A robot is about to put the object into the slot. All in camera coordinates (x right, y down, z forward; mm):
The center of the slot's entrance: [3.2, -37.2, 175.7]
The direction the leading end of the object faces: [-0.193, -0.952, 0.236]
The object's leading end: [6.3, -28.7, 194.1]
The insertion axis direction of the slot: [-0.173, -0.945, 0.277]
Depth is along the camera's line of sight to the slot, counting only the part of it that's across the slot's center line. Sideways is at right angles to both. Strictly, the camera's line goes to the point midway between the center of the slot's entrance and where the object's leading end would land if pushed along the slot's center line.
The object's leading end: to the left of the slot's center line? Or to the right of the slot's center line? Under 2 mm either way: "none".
none
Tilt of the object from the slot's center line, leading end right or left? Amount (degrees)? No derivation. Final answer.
left, 1 degree
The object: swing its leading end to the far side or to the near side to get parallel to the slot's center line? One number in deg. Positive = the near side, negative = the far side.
-3
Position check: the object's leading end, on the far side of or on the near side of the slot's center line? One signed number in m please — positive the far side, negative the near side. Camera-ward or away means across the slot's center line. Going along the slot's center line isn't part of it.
+0.0202
